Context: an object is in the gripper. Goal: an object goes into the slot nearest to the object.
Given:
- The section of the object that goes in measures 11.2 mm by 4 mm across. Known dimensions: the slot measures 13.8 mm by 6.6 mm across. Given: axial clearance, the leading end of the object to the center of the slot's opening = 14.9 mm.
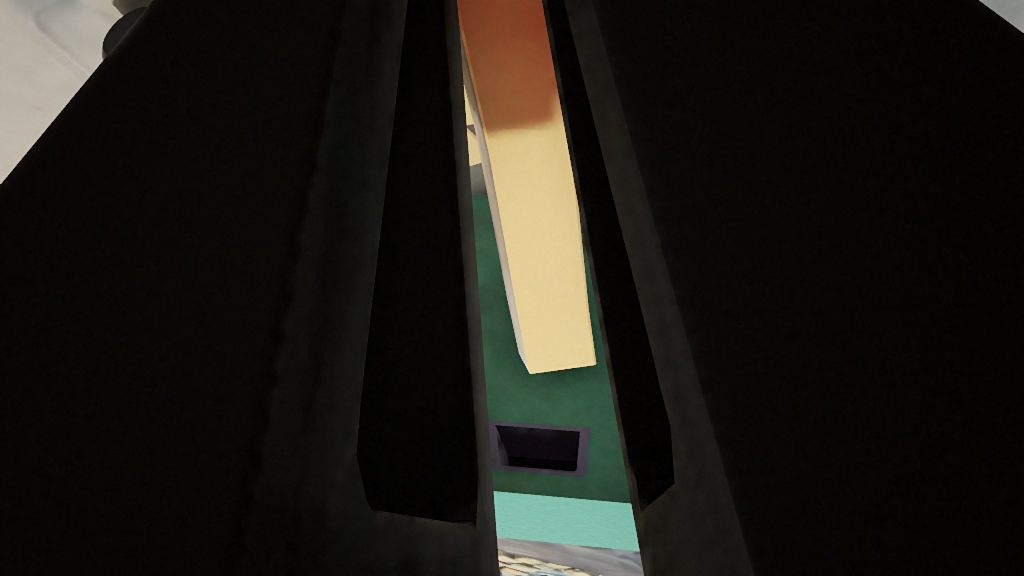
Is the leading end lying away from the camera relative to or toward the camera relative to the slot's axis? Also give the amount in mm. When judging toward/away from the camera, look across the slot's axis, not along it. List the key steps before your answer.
Leading end at (557, 359), slot at (535, 447)
Gap along the axis ≈ 14.9 mm
Pushed straight in, it lands at (564, 397)
Its miss has a component of 41.8 px away from the camera
Scale that way ≈ 5.85 px/mm
Offset = 41.8 / 5.85 = 7.1 mm
So: away, 7.1 mm
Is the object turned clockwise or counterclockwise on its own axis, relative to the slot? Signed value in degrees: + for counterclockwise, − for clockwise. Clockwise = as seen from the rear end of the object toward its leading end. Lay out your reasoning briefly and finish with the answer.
Across its leading end, its midline runs from (520, 364) to (594, 354)
Matched to the slot, that would run from (521, 357) to (594, 361)
So it's rolled about 12° counterclockwise
So: +12
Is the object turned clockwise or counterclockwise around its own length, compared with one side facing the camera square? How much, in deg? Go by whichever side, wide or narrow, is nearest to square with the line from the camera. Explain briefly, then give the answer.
Across its leading end, its midline runs from (520, 364) to (594, 354)
Square to the camera, that would run from (520, 366) to (593, 352)
So it's rolled about 3° clockwise
So: clockwise, 3°
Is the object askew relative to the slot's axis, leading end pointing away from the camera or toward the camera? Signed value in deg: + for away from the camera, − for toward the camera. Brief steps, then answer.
If it were straight, the object would be seen about 25° from end-on
It's seen about 31° from end-on
Its rear end leans 31 - 25 = 6° away from the camera, so its leading end points toward the camera
So: -6
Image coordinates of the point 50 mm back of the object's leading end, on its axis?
(512, 114)
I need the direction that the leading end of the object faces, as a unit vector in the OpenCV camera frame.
[0.13, 0.57, 0.81]
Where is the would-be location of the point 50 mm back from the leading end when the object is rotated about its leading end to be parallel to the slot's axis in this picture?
(516, 153)
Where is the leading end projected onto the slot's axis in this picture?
(524, 414)
